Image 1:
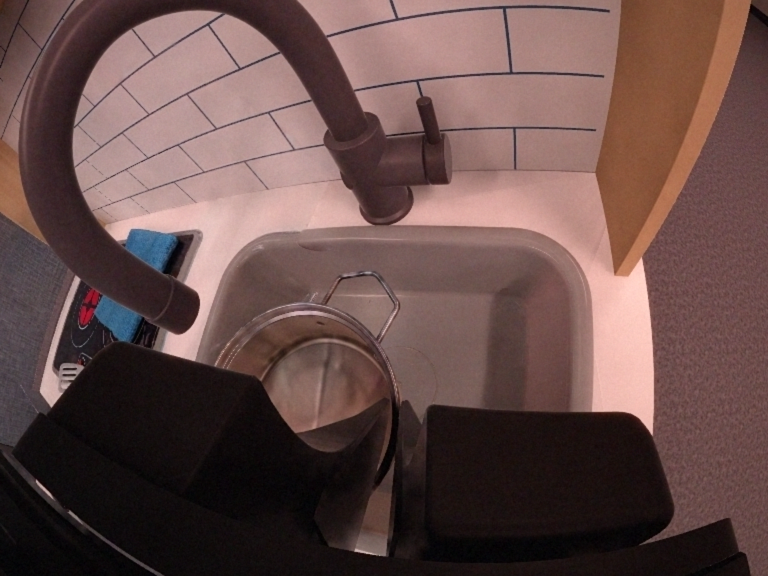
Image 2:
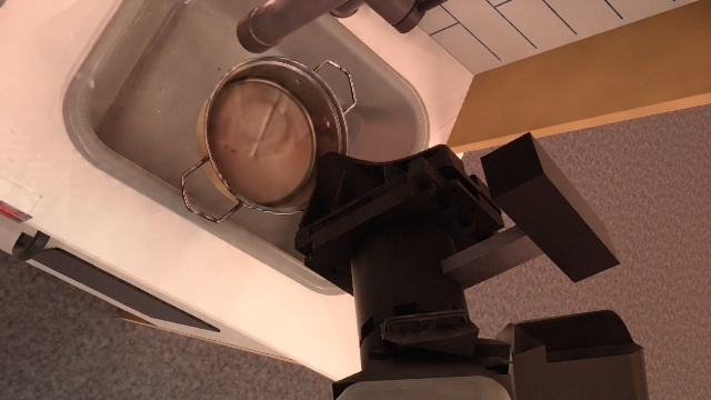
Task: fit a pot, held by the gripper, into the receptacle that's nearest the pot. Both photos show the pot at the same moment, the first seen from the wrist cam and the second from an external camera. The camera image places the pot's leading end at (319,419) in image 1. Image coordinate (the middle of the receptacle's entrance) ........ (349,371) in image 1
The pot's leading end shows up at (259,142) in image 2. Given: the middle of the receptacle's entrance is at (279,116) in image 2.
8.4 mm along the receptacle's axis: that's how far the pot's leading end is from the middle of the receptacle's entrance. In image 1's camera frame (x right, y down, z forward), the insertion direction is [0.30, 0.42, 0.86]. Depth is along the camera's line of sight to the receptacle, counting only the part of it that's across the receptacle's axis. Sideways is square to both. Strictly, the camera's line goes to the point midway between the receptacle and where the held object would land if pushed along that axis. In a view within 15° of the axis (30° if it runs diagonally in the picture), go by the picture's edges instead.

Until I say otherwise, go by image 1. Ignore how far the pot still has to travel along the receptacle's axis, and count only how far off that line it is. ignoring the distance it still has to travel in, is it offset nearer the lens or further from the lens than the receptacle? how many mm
further from the lens, 4 mm

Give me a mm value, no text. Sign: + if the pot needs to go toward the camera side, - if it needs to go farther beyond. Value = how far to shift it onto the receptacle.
4

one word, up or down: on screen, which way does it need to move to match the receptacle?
up

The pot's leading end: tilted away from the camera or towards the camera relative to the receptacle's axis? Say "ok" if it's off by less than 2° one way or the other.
ok
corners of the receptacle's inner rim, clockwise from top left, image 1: (241,242), (569,238), (548,563), (180,457)
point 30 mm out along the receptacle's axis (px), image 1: (322,357)
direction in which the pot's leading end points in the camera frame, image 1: [0.30, 0.42, 0.85]
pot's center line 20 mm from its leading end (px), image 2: (272,137)
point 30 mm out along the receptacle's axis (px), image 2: (300,108)
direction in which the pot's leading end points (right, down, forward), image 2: [-0.55, 0.08, 0.83]
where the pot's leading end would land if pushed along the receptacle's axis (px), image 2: (253,144)
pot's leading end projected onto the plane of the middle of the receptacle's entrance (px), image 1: (327,420)

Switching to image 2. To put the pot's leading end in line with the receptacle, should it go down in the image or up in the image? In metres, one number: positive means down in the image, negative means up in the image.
-0.012

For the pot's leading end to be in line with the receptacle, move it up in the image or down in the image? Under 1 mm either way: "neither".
up
